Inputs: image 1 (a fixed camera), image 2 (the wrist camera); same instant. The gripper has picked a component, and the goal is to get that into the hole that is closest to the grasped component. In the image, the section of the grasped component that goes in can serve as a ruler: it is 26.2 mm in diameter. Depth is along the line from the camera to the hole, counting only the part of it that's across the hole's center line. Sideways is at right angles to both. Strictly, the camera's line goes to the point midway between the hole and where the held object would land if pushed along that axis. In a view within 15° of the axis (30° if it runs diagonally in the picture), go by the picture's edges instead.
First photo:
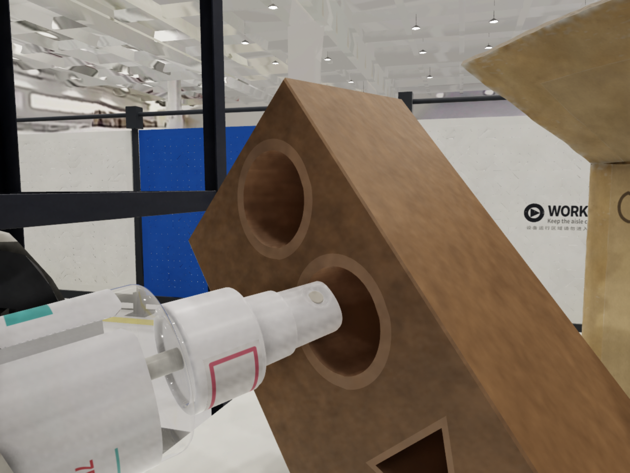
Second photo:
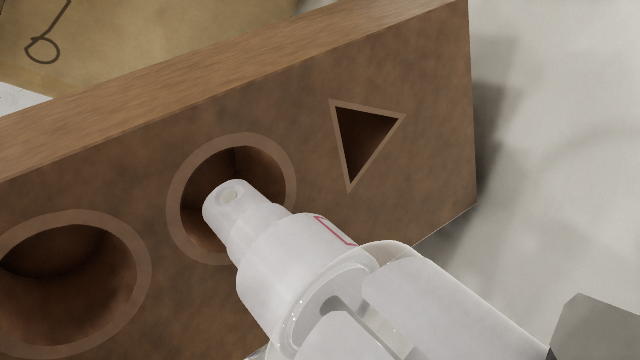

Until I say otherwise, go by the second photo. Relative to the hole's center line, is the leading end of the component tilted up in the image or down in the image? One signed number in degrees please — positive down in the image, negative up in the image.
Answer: -4

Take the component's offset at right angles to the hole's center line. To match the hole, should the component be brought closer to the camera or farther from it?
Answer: Farther

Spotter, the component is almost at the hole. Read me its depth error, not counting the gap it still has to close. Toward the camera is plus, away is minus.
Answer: +4.9 mm

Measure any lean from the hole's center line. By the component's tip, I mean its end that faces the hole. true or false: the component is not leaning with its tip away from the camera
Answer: true

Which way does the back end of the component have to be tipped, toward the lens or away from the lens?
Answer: Toward the lens
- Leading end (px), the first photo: (327, 305)
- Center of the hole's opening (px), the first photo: (337, 321)
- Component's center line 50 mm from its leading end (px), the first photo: (151, 368)
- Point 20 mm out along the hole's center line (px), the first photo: (283, 334)
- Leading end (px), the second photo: (226, 201)
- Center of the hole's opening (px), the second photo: (236, 200)
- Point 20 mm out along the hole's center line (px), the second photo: (271, 228)
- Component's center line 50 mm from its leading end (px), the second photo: (350, 327)
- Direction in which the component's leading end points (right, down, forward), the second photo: [-0.61, -0.46, 0.64]
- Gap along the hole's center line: 4.3 mm
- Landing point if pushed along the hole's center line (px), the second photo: (220, 196)
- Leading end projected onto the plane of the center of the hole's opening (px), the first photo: (337, 303)

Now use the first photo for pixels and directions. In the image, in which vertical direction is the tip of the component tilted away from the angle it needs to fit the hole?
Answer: Up

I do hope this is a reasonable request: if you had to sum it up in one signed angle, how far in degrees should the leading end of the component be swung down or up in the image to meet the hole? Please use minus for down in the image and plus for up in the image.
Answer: -6°

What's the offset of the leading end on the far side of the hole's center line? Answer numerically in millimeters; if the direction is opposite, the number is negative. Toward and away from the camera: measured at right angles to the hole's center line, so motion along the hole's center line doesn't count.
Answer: -1.9
